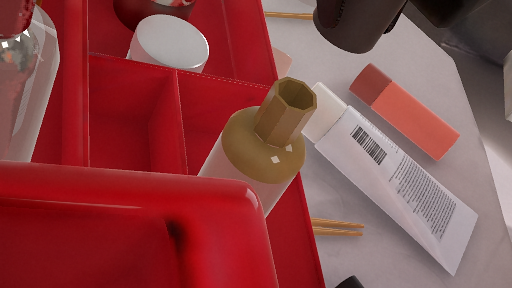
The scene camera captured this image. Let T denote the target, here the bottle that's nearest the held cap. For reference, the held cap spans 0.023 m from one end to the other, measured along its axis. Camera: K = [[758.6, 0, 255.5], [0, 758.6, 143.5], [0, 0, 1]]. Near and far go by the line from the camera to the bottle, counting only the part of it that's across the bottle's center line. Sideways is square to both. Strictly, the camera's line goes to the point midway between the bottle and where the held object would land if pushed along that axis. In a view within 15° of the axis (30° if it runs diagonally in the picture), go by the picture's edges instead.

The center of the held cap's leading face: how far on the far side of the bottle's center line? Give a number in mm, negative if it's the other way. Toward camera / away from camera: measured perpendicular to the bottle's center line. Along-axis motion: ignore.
-7
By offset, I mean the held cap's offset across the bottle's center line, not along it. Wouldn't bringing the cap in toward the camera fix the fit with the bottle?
No
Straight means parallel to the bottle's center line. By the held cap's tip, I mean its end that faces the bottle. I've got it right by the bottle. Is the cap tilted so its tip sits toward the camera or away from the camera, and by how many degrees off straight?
Tip toward the camera, 3°
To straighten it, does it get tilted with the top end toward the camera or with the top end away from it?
Top toward
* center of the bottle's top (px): (296, 94)
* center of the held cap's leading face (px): (342, 31)
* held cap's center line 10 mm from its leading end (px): (358, 6)
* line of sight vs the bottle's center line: 52°
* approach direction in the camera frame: [-0.38, 0.62, 0.68]
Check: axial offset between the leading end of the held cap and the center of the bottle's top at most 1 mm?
no
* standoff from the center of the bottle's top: 37 mm
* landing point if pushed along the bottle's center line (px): (293, 107)
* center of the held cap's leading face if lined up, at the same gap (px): (344, 18)
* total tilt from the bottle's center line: 3°
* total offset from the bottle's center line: 7 mm
